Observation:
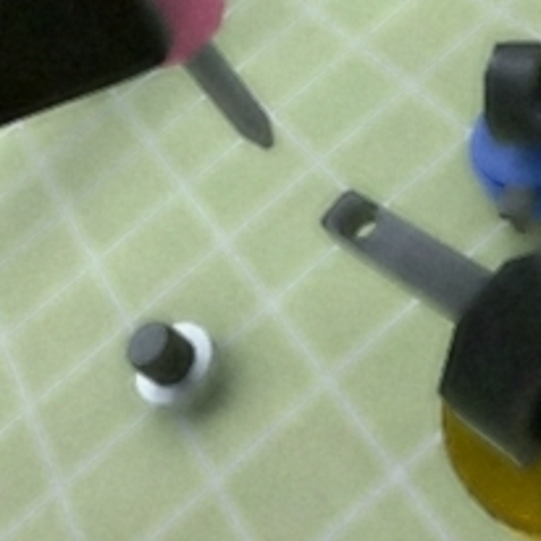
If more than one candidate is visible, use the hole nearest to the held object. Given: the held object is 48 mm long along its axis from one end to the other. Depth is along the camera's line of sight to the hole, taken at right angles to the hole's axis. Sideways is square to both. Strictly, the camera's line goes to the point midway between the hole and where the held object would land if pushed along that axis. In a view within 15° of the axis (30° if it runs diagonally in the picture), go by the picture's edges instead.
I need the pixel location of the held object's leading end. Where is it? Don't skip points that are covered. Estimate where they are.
[269, 145]

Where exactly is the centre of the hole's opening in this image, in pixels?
[358, 220]

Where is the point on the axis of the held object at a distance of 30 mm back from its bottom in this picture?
[158, 5]

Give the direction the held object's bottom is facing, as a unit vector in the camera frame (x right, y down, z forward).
[0.39, 0.56, 0.73]

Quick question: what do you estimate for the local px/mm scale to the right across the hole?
5.7

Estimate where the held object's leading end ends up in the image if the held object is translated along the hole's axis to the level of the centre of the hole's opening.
[339, 234]

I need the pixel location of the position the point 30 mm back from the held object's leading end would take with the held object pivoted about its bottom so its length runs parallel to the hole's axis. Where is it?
[160, 4]

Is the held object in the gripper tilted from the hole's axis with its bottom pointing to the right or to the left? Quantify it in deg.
0°

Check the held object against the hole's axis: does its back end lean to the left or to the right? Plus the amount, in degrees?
0°

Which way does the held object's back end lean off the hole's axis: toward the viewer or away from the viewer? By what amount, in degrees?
0°
